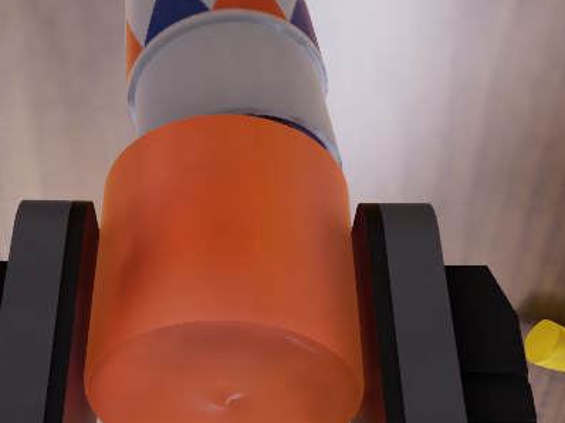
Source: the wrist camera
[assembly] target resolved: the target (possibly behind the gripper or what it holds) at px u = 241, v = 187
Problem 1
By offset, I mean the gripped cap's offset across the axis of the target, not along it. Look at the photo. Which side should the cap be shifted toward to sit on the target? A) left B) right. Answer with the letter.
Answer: B
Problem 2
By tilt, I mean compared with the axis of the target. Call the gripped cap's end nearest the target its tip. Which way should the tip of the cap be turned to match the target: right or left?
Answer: Left
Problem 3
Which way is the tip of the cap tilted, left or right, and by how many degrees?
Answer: Right, 6 degrees
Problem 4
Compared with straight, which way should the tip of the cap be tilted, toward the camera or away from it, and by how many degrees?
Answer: Away from the camera, 3°
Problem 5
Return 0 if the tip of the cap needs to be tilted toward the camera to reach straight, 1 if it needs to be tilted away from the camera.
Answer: 1
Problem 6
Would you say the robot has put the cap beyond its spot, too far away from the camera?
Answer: No
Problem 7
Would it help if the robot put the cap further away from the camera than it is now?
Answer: Yes
